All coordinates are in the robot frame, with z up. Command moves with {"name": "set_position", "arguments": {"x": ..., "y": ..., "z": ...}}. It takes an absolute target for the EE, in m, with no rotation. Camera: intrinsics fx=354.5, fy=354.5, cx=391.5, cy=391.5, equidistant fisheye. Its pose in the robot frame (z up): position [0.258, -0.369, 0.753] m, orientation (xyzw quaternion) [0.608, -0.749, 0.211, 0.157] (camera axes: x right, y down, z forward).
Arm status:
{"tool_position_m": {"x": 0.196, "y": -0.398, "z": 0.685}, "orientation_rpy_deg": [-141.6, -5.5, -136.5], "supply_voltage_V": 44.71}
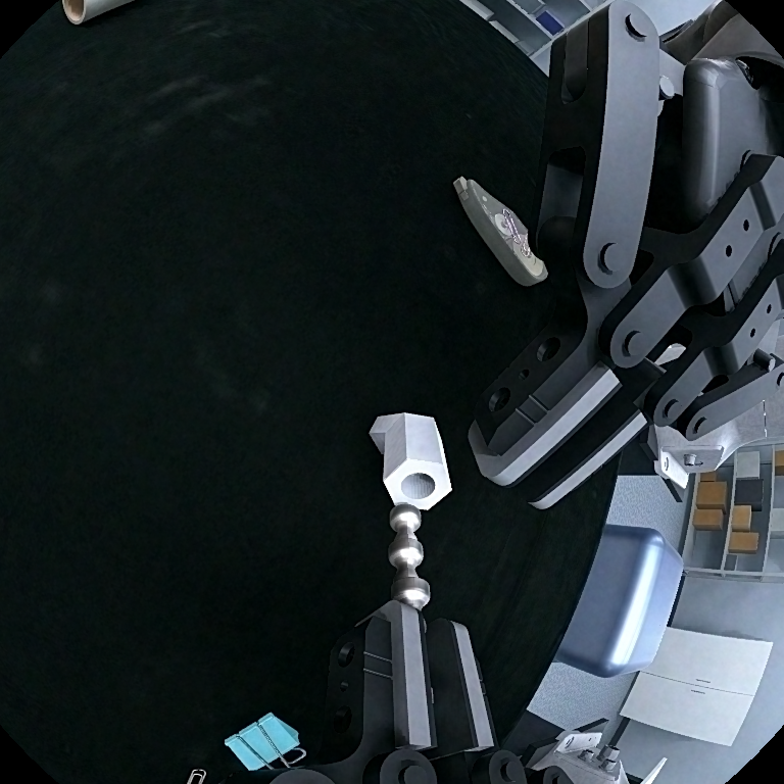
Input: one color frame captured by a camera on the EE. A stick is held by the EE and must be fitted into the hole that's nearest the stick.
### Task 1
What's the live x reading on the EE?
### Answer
0.196
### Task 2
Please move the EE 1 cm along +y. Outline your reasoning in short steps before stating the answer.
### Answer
Now at {"x": 0.196, "y": -0.398, "z": 0.685}
Move by {"x": 0.000, "y": 0.010, "z": 0.000}
x: 0.196 + 0.000 = 0.196
y: -0.398 + 0.010 = -0.388
z: 0.685 + 0.000 = 0.685
Answer: {"name": "set_position", "arguments": {"x": 0.196, "y": -0.388, "z": 0.685}}
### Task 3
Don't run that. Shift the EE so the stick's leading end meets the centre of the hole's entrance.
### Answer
{"name": "set_position", "arguments": {"x": 0.206, "y": -0.402, "z": 0.691}}
